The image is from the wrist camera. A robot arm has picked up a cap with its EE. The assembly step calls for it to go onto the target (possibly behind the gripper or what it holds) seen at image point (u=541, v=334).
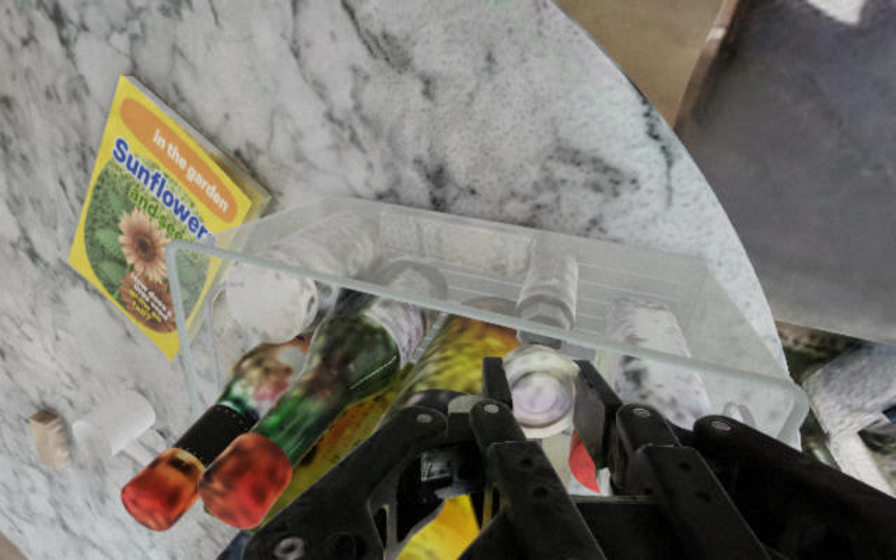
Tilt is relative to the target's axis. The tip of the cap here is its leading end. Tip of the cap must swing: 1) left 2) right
2
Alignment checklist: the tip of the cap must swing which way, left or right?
right
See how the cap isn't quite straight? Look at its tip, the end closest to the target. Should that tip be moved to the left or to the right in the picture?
Right
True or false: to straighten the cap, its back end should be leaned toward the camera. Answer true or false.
false
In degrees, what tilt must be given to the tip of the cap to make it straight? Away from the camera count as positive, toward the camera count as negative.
-6°
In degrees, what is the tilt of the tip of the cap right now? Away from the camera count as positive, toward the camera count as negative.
+6°
